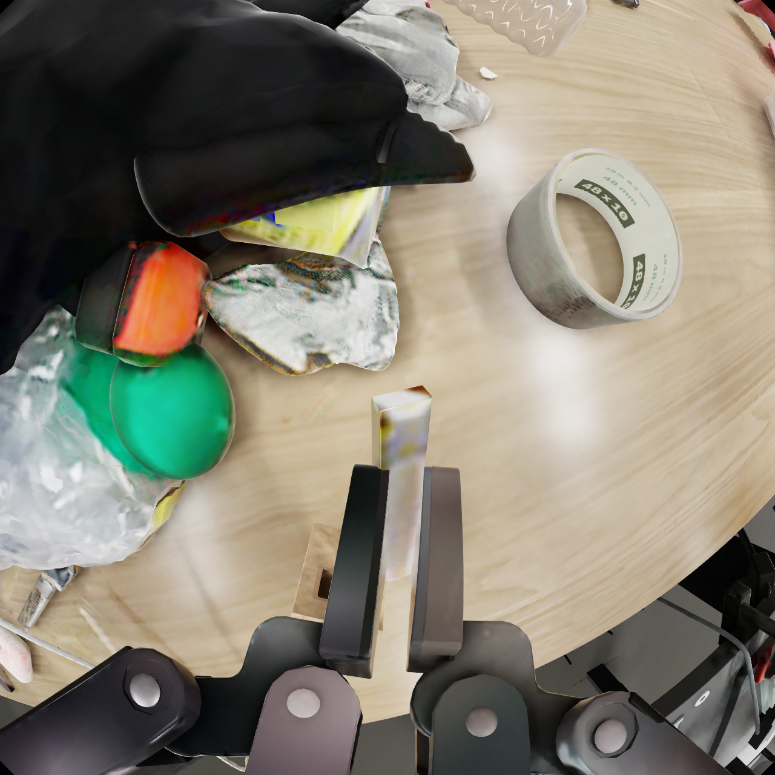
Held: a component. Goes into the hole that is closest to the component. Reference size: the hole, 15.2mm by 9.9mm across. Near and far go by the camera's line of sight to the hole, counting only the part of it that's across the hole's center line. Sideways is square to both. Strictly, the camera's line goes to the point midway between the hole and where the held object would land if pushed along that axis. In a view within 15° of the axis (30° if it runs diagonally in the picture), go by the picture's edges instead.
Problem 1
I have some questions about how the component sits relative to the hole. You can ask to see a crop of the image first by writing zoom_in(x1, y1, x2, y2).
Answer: zoom_in(300, 410, 530, 640)
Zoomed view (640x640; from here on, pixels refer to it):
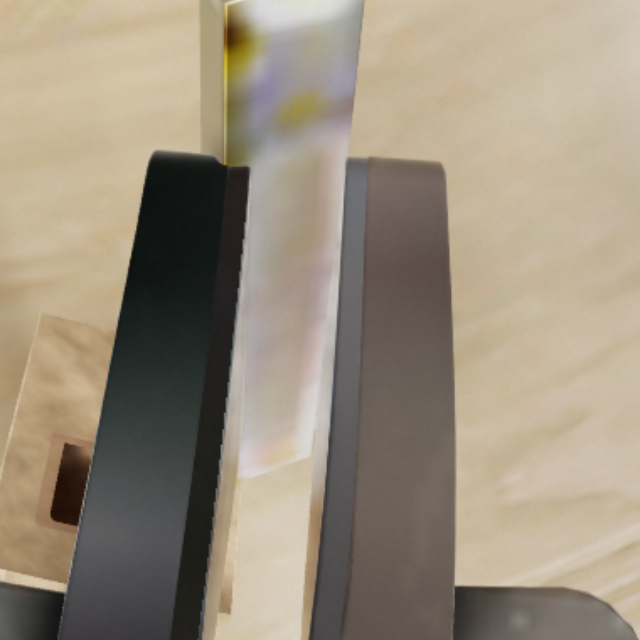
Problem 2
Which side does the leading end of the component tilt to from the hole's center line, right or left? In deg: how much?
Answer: Right, 13.9°
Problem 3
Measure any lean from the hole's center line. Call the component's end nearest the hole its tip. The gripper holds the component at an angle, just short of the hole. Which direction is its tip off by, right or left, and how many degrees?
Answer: Right, 13.9 degrees
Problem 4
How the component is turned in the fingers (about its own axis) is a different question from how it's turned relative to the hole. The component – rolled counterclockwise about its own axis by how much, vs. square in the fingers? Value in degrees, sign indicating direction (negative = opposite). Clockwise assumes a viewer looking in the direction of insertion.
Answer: 24.6
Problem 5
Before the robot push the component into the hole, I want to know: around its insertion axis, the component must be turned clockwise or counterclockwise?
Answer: Clockwise
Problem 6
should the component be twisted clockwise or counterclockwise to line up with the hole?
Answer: clockwise
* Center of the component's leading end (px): (258, 458)
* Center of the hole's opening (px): (127, 496)
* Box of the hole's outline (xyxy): [48, 442, 201, 549]
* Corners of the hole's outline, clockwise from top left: (64, 442), (201, 471), (193, 549), (48, 519)
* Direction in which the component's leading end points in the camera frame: [-0.01, 0.86, 0.52]
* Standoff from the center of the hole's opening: 13.3 mm
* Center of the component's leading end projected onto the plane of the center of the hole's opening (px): (224, 515)
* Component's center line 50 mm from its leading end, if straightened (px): (465, 80)
